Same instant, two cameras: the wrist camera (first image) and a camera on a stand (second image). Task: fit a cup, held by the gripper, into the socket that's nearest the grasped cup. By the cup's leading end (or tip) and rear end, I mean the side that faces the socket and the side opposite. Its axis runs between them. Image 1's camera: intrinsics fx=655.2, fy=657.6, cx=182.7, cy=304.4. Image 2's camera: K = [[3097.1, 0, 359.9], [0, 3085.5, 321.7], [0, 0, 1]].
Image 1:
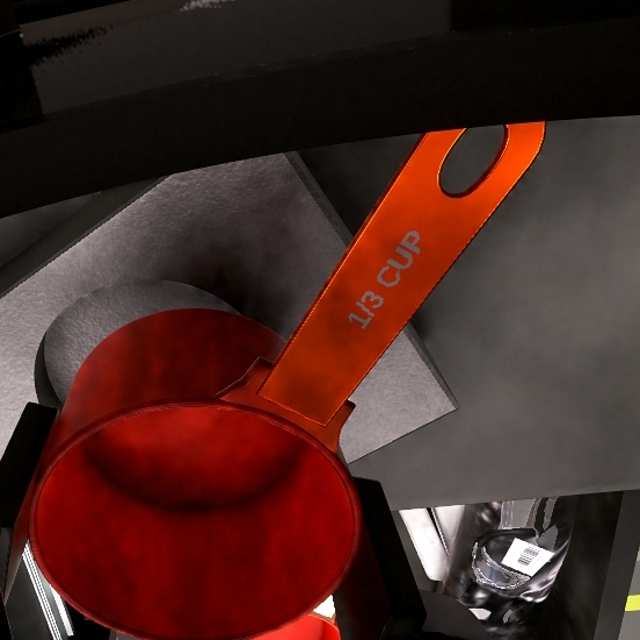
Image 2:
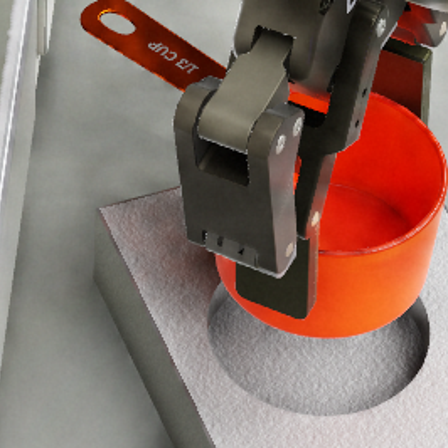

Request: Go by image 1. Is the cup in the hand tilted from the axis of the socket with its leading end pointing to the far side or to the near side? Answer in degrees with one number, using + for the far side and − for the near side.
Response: 0

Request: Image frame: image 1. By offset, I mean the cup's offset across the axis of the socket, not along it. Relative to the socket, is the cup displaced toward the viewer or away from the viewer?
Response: Toward the viewer

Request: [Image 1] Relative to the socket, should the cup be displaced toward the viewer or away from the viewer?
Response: Away from the viewer
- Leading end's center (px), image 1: (193, 413)
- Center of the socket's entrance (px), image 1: (153, 387)
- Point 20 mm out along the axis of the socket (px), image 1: (147, 434)
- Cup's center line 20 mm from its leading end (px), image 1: (193, 469)
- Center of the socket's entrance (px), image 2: (318, 326)
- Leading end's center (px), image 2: (321, 260)
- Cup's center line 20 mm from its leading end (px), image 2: (326, 214)
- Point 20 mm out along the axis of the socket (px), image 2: (324, 282)
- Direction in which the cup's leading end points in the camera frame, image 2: [-0.08, 0.64, 0.76]
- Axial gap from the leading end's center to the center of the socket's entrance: 15.6 mm
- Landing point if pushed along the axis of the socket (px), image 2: (317, 295)
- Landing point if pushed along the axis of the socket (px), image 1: (194, 378)

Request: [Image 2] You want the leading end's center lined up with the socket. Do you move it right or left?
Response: Right

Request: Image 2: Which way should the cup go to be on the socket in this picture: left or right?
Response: right
